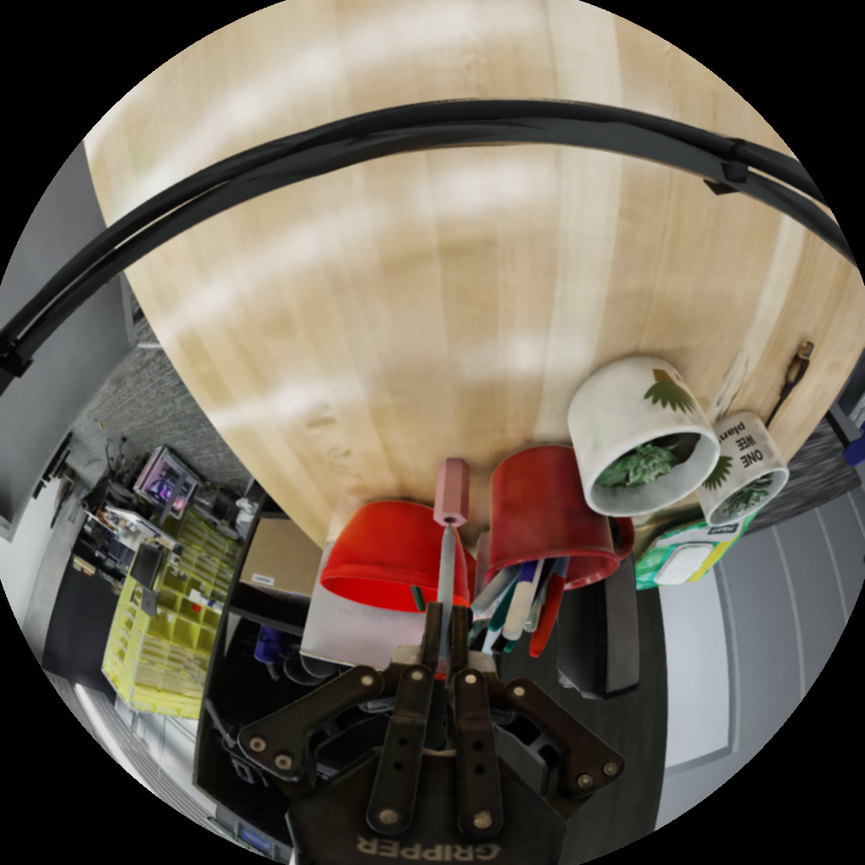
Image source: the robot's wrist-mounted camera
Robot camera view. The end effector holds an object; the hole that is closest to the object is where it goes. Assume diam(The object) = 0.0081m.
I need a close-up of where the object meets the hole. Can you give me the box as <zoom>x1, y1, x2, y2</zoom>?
<zoom>390, 490, 490, 590</zoom>
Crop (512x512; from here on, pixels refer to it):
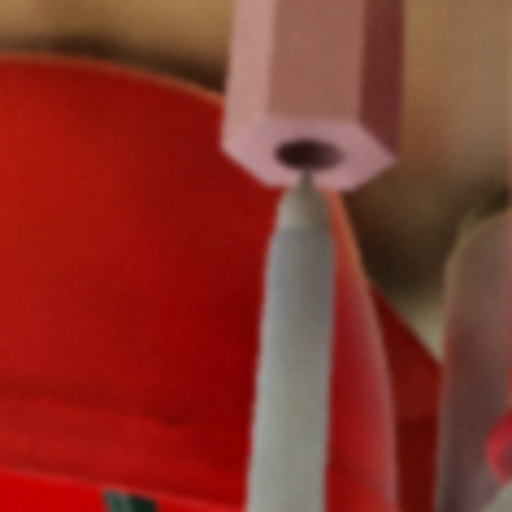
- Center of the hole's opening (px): (309, 156)
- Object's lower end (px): (307, 166)
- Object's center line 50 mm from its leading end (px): (286, 491)
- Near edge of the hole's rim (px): (311, 140)
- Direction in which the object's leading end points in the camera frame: [0.08, -0.48, 0.87]
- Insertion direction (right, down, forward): [0.09, -0.74, 0.66]
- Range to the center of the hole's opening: 21.0 cm
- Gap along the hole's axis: 1 mm
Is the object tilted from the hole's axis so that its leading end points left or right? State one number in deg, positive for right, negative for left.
-1
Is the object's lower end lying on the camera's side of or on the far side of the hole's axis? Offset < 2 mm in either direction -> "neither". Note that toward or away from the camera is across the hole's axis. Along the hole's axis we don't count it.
neither
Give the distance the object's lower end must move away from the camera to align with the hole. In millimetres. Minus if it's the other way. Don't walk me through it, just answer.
0
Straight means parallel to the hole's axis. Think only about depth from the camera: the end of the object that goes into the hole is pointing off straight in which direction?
Away from the camera
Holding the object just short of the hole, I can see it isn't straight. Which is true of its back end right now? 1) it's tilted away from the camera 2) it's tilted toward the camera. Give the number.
2
